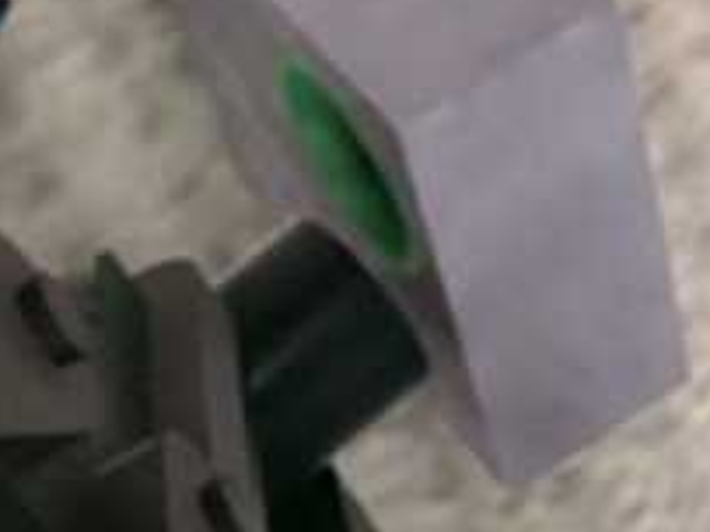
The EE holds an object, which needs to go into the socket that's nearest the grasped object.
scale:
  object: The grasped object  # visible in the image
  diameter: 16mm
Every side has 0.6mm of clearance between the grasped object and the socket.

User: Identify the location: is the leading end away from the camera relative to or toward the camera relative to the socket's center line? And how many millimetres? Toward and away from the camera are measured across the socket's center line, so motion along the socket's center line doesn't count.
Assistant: Away, 1.6 mm

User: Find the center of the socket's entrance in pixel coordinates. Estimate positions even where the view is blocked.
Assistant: (346, 164)

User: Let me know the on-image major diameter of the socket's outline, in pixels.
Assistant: 228 px

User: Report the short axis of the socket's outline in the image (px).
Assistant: 49 px

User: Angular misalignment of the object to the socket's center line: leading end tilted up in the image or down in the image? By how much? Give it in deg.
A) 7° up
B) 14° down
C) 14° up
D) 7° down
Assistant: A

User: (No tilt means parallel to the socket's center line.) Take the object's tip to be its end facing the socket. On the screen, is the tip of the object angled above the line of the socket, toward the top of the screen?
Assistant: Yes

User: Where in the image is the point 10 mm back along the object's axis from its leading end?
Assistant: (263, 378)

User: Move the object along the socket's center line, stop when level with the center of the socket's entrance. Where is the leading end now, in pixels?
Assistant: (406, 271)

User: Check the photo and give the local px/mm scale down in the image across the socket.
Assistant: 13.3

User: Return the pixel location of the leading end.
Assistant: (365, 296)

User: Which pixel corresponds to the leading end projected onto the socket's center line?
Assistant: (305, 189)

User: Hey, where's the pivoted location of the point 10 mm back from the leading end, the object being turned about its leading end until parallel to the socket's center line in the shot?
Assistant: (254, 365)
